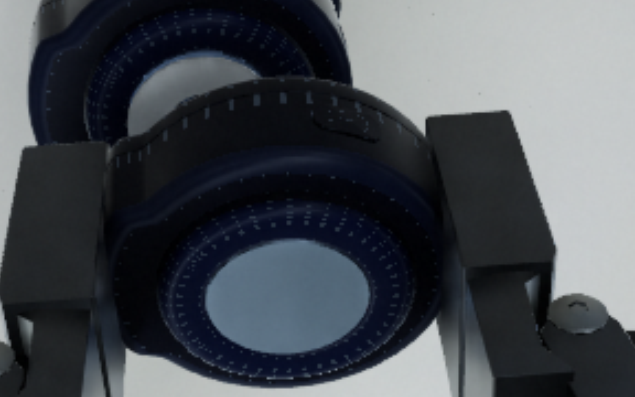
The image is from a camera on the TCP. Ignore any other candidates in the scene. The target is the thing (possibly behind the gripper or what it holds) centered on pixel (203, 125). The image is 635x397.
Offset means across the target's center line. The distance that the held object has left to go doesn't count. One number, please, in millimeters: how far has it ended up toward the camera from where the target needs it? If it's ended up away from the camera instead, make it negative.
-2.6 mm
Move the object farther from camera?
No
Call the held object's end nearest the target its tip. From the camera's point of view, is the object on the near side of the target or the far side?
The far side.
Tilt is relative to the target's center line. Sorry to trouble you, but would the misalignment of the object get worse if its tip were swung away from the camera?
No
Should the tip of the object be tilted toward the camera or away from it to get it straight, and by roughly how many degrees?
Away from the camera, 9°
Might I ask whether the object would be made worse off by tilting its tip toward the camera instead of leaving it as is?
Yes
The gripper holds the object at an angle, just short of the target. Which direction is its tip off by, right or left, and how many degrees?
Right, 3 degrees
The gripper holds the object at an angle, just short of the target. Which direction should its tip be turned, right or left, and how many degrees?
Left, 3 degrees
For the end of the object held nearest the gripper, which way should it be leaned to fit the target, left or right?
right
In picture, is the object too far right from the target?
Yes
